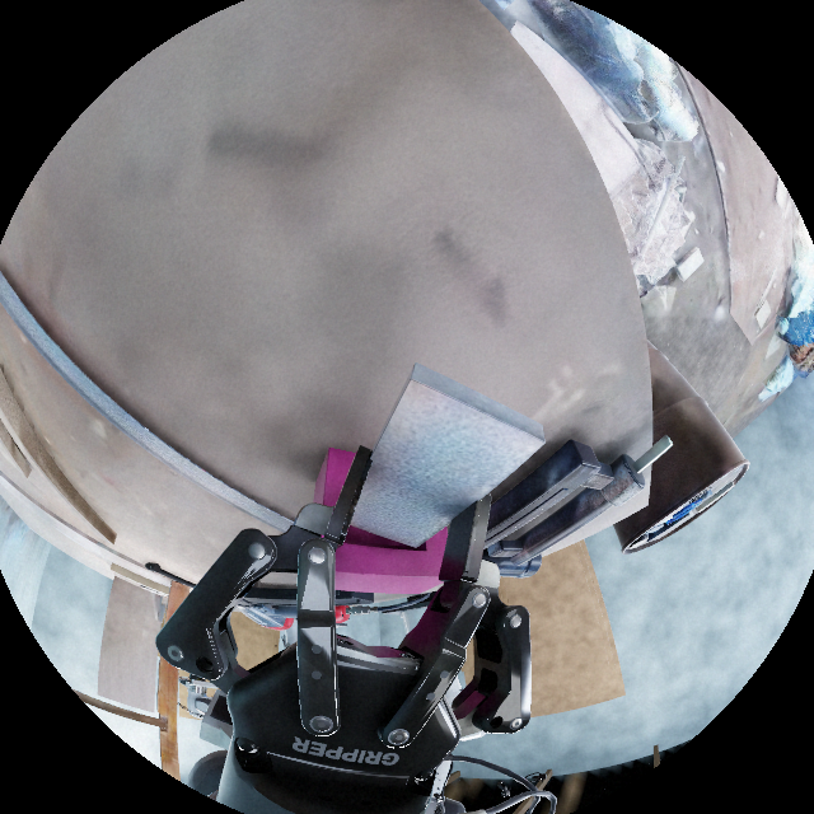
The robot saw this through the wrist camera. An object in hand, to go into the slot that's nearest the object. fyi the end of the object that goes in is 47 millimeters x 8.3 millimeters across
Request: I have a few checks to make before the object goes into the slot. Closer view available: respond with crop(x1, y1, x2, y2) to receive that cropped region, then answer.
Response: crop(240, 310, 580, 650)
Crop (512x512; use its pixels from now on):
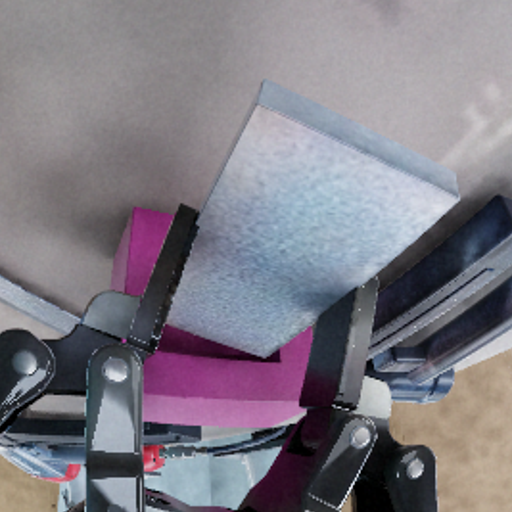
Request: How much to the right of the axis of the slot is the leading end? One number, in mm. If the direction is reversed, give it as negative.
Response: -6.2
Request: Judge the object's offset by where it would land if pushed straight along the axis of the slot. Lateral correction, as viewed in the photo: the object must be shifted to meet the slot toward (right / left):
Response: Right
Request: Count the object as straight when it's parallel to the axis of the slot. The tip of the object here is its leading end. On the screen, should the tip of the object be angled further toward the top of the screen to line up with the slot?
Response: No
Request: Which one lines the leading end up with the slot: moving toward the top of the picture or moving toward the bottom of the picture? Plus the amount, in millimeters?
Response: down, 1.2 mm
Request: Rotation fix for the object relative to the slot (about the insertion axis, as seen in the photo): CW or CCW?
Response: CCW
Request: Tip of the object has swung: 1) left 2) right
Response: 2
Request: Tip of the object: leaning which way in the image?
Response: Right
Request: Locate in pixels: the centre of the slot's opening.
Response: (219, 342)
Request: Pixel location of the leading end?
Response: (210, 330)
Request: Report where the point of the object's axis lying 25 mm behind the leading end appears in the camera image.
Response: (232, 306)
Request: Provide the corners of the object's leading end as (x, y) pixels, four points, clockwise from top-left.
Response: (154, 299), (269, 339), (265, 358), (148, 318)
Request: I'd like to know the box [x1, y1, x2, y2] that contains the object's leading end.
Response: [148, 299, 269, 358]
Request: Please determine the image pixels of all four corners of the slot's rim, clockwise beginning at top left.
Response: (154, 317), (277, 333), (281, 363), (152, 350)
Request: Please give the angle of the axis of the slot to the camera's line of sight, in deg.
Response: 30°
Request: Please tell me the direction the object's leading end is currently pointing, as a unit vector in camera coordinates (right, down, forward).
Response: [-0.36, 0.64, 0.67]
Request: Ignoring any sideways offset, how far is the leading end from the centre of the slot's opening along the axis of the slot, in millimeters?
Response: 6.9 mm
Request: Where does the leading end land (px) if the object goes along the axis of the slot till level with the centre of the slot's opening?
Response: (204, 336)
